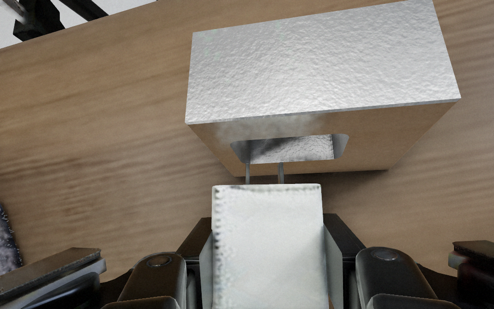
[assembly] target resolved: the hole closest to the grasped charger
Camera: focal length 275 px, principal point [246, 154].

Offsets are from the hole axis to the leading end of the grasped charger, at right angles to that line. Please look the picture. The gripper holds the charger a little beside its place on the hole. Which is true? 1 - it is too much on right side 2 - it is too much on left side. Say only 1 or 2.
2
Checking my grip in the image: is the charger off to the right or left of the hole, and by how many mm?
Left, 9.6 mm
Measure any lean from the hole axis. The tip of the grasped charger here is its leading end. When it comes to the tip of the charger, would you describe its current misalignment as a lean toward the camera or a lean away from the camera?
Toward
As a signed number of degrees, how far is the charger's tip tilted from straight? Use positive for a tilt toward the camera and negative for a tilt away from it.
+8°
